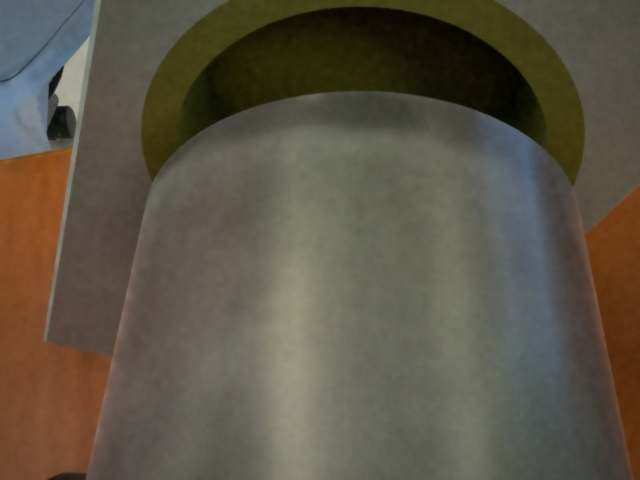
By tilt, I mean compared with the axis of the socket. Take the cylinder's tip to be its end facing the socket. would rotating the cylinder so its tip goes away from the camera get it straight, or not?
yes

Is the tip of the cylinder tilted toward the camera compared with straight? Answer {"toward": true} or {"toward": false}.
{"toward": true}

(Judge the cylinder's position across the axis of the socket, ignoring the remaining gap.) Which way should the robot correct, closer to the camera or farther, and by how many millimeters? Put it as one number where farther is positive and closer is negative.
+3 mm
